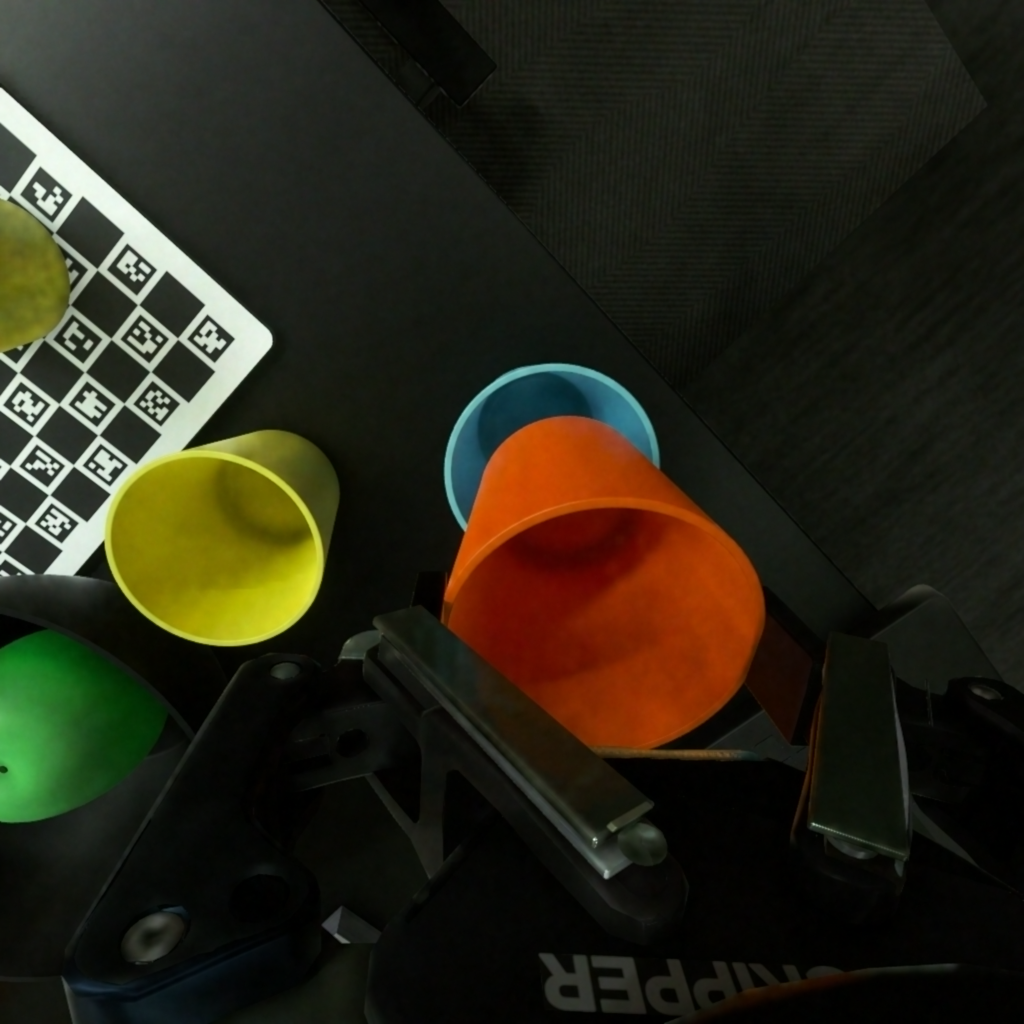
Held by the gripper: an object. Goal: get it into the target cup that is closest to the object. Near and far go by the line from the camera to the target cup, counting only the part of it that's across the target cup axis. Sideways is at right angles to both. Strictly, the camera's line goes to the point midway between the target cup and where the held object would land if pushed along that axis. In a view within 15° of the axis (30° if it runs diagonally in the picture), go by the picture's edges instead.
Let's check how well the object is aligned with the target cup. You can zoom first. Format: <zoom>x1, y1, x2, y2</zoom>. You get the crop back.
<zoom>380, 180, 840, 640</zoom>
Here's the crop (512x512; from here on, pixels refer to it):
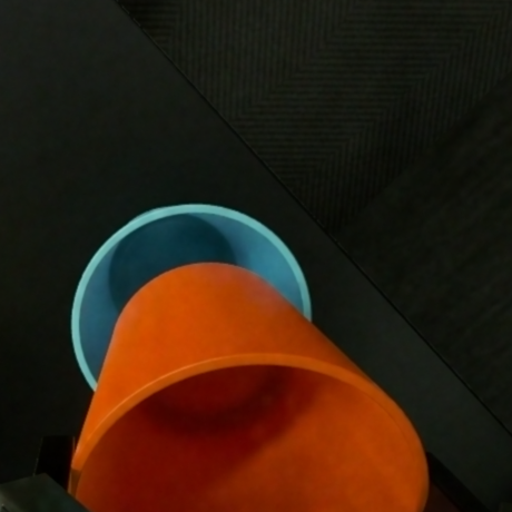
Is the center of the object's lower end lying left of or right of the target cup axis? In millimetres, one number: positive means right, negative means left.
1
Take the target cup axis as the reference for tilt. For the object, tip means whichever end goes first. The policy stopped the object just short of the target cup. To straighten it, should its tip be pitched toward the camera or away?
Its tip should be pitched away from the camera.
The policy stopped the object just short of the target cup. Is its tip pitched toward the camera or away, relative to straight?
Its tip is pitched toward the camera.
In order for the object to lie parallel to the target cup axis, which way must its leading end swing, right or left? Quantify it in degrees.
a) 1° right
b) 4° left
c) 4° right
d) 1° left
b
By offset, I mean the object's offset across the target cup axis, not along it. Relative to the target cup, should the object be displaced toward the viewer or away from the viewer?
Toward the viewer
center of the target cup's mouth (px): [192, 326]
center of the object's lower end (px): [204, 349]
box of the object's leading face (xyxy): [112, 261, 295, 426]
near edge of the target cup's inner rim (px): [150, 220]
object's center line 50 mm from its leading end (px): [226, 438]
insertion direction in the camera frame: [-0.05, -0.34, 0.94]
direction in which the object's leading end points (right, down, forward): [-0.04, -0.47, 0.88]
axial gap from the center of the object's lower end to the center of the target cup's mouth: 11 mm
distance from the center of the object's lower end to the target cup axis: 5 mm
